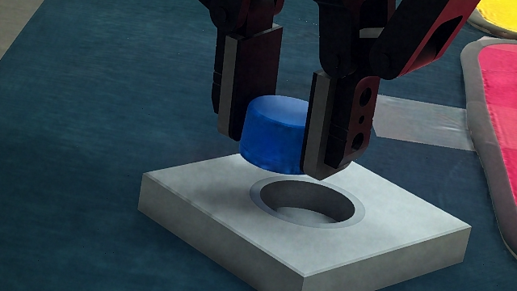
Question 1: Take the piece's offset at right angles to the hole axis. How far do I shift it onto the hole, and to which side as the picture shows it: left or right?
11.4 mm to the right
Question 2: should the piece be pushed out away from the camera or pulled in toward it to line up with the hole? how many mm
pulled in toward the camera, 3.4 mm
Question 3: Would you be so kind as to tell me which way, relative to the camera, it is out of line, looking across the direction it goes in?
Away from the camera
